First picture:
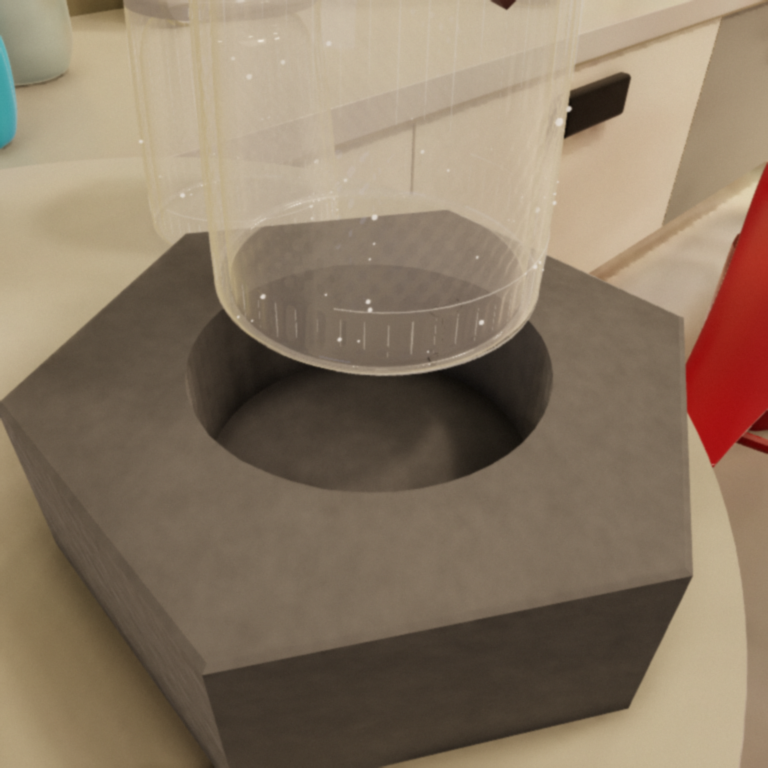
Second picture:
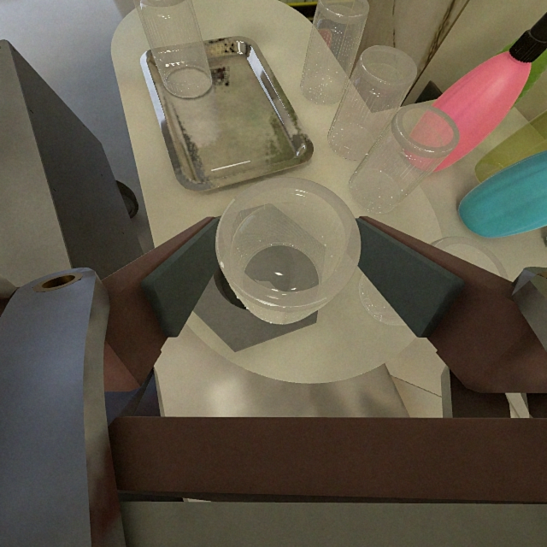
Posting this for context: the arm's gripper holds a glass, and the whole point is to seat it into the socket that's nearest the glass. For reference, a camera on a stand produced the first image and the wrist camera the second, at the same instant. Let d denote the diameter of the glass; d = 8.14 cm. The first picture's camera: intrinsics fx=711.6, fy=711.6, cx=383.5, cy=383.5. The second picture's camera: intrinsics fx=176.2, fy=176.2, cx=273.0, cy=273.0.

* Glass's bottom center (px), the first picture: (378, 270)
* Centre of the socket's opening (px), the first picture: (370, 355)
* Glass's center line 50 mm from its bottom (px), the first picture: (385, 66)
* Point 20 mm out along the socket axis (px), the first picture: (370, 279)
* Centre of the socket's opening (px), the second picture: (255, 268)
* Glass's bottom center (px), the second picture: (280, 280)
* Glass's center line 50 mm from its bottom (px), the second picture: (283, 264)
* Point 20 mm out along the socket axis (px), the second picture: (254, 262)
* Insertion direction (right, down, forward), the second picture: [-0.06, 0.26, 0.96]
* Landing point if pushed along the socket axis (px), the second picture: (280, 281)
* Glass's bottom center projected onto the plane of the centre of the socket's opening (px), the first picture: (378, 288)

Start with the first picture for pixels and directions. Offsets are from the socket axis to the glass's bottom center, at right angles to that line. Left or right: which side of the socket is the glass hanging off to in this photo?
right

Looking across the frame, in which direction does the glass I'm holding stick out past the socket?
To the right.

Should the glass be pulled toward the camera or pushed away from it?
pulled

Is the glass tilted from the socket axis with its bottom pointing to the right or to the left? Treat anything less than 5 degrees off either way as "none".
none

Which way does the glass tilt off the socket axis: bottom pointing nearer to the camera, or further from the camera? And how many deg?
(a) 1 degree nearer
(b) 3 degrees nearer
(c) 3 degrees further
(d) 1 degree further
c

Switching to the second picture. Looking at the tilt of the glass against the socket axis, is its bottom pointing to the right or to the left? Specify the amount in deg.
Right, 3 degrees
